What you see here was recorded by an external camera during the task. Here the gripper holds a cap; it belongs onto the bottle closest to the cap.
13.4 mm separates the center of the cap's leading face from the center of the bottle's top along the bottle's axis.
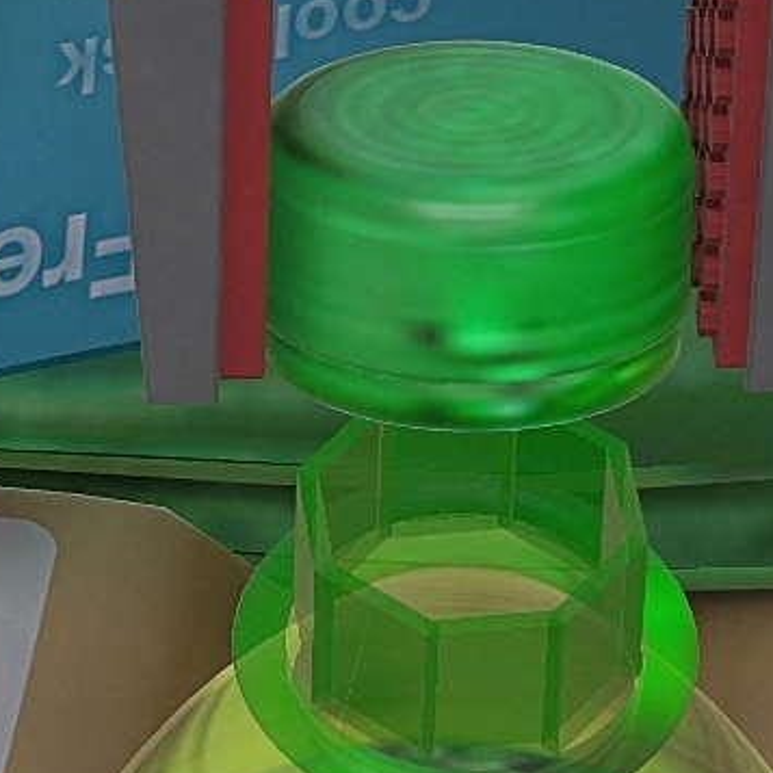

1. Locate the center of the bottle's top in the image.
(472, 507)
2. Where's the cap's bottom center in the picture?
(470, 346)
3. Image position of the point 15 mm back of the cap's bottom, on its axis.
(472, 139)
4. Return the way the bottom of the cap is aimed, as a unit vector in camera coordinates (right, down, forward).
[0.00, 0.91, 0.42]
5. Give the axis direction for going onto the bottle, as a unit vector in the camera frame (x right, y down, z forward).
[-0.01, 0.69, 0.72]
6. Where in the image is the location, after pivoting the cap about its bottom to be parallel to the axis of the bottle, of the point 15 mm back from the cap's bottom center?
(478, 186)
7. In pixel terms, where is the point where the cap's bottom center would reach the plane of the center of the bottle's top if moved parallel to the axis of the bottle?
(464, 483)
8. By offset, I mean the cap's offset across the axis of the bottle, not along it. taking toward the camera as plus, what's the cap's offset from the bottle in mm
-2.2 mm
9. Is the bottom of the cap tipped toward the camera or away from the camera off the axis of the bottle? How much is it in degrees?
Toward, 21 degrees
